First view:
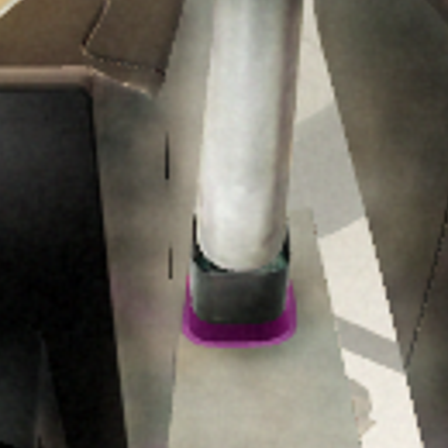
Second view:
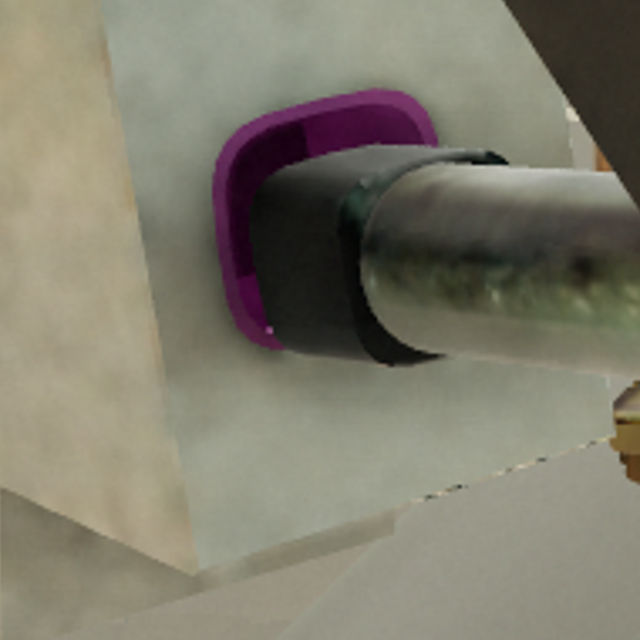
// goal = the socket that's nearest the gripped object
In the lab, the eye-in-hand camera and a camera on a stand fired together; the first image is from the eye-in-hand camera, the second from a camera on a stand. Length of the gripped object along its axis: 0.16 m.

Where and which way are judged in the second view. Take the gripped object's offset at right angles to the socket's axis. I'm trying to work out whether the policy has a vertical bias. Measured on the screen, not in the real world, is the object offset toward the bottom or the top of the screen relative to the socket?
Bottom
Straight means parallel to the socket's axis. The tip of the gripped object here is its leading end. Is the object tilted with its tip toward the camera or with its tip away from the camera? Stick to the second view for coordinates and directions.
It's tilted 2° with its tip away from the camera.
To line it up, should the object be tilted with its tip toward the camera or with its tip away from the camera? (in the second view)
Tilt it 2° with its tip toward the camera.
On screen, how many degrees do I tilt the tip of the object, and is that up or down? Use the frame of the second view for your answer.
6°, up
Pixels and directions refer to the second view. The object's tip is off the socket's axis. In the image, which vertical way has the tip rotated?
Down
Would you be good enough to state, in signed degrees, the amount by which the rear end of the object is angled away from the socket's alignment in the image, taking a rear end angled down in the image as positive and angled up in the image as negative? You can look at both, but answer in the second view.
-6°
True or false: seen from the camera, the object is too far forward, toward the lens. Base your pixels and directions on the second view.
False
